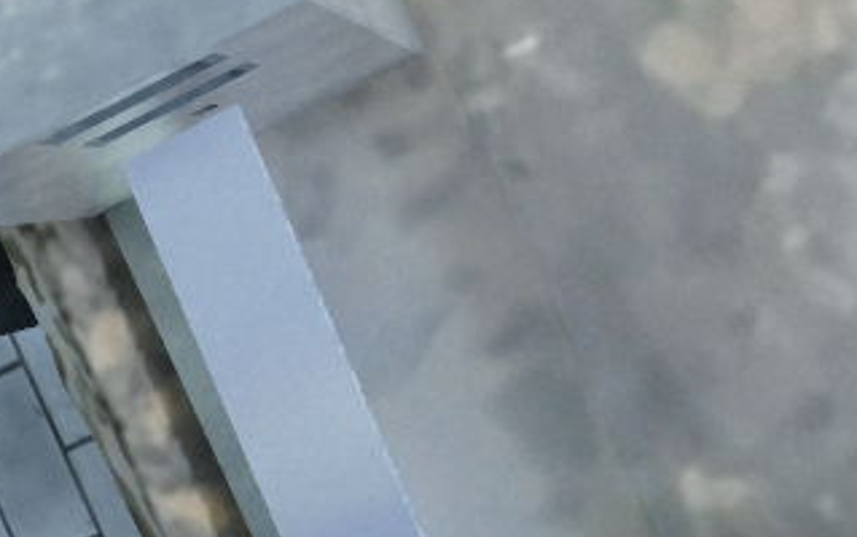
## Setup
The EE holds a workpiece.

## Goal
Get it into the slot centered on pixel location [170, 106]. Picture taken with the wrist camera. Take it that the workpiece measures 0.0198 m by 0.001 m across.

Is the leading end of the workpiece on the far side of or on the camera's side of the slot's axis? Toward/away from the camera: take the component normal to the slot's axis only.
camera's side
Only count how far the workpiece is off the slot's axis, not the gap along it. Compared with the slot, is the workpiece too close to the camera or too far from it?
Too close
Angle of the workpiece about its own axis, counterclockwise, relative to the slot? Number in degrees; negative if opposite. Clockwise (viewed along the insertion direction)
5
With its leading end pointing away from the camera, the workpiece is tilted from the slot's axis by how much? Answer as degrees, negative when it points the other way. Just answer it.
1
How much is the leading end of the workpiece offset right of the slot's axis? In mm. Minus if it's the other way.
-0.6
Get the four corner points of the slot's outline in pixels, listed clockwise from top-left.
(93, 140), (234, 68), (247, 71), (111, 140)
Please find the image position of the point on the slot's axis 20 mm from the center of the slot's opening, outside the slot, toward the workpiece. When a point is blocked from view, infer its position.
(226, 234)
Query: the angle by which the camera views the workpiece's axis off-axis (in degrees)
78
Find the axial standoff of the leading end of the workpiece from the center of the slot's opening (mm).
5.6
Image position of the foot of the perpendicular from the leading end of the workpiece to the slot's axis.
(186, 142)
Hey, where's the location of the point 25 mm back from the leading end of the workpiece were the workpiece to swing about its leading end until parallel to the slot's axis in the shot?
(252, 302)
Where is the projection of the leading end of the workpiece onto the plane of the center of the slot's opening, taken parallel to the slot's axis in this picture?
(161, 96)
